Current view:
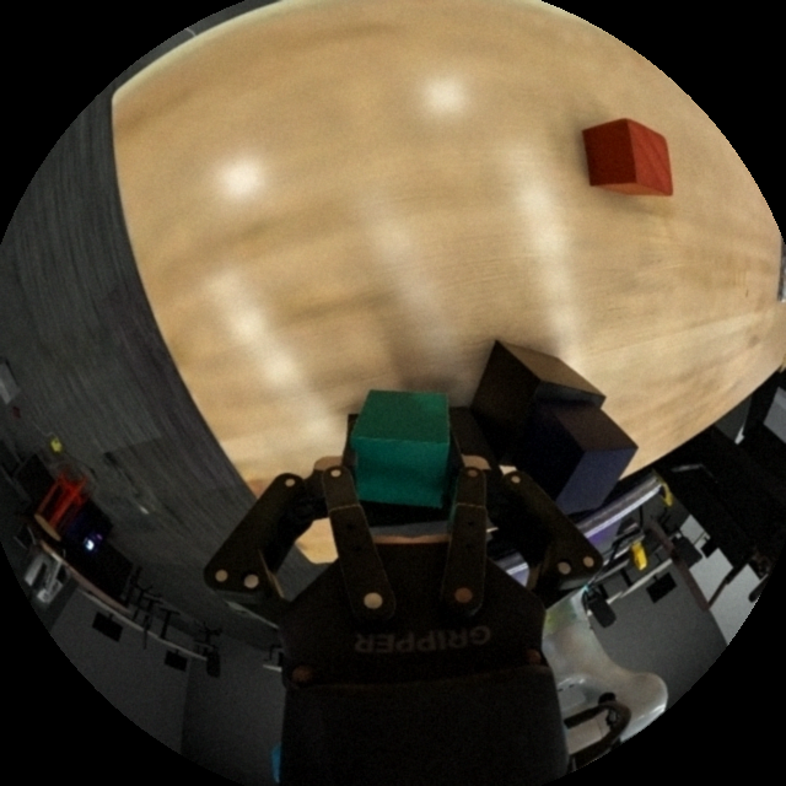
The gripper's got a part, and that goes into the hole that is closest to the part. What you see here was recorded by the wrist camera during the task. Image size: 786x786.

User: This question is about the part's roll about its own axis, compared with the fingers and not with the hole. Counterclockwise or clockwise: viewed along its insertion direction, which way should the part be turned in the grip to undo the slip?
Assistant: It should be turned counterclockwise in the grip.
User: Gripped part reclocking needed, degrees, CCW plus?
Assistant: +9°
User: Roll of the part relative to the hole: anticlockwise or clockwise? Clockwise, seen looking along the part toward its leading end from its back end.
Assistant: Clockwise
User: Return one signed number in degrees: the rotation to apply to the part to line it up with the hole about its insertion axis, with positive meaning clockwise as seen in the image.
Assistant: -13
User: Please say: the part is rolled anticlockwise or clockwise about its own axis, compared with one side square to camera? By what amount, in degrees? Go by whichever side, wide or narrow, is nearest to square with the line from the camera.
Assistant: 5° clockwise
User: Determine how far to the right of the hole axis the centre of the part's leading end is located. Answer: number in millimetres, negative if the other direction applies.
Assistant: -19.5
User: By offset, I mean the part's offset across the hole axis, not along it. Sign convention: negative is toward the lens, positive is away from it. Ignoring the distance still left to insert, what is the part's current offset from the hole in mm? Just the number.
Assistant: -3.8
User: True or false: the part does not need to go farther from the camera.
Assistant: False
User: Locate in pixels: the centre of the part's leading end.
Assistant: (403, 477)
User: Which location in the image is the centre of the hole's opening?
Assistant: (436, 476)
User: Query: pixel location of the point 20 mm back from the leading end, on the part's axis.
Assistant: (404, 452)
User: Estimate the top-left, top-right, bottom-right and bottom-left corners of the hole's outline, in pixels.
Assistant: (393, 454), (463, 448), (484, 499), (401, 510)
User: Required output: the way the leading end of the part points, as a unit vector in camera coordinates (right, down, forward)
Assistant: [0.01, 0.87, 0.49]
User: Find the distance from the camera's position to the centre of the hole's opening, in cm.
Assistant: 17.7 cm
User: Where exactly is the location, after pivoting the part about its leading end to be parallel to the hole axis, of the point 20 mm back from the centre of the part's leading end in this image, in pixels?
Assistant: (403, 452)
